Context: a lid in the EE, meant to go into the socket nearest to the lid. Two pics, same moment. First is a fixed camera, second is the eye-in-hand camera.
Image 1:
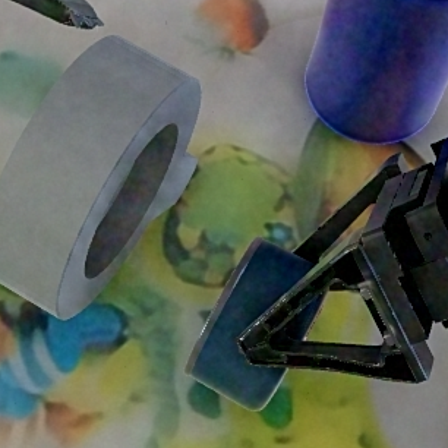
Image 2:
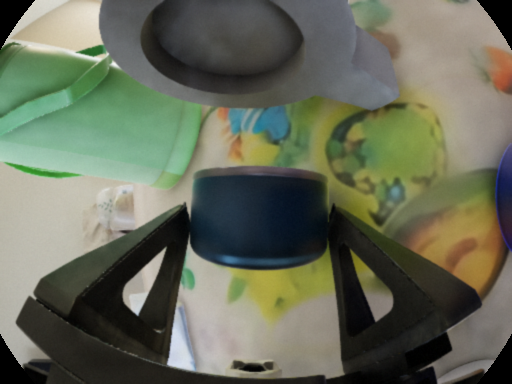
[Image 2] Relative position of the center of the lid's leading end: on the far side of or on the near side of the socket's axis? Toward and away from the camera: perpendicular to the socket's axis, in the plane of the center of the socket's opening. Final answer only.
far side
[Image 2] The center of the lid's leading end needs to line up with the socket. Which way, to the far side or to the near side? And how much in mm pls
31 mm to the near side
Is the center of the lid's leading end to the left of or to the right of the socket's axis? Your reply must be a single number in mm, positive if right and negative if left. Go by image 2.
+27
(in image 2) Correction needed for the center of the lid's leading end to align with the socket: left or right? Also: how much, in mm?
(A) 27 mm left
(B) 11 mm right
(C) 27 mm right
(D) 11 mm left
A
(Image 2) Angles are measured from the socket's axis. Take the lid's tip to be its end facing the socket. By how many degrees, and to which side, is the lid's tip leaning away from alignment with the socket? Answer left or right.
3 degrees, left
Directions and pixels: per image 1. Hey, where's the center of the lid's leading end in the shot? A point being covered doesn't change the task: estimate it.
(219, 303)
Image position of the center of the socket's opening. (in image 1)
(132, 202)
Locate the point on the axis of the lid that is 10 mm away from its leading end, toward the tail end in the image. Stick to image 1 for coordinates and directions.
(239, 314)
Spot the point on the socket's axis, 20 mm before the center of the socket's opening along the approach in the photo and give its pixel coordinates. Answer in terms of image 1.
(172, 225)
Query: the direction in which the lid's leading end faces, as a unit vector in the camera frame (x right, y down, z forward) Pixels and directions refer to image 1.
[-0.87, -0.48, 0.09]
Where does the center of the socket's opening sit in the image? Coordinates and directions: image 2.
(220, 54)
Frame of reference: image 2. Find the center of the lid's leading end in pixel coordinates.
(260, 177)
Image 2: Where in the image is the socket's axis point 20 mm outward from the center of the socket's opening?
(212, 90)
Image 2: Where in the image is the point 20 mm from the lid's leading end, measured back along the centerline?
(259, 215)
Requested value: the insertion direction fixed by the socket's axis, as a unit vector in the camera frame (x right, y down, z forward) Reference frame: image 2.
[0.09, -0.99, 0.05]
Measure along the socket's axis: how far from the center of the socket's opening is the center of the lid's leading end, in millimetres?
51 mm
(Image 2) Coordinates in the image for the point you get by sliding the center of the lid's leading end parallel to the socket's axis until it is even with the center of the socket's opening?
(268, 93)
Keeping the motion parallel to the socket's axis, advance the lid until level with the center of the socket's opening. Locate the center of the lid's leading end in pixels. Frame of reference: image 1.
(124, 248)
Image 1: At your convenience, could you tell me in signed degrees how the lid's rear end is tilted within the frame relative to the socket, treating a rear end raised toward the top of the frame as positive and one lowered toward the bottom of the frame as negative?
+2°
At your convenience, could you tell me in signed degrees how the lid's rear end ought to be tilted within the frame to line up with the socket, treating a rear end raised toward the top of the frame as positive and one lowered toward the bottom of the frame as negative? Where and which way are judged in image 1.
-2°
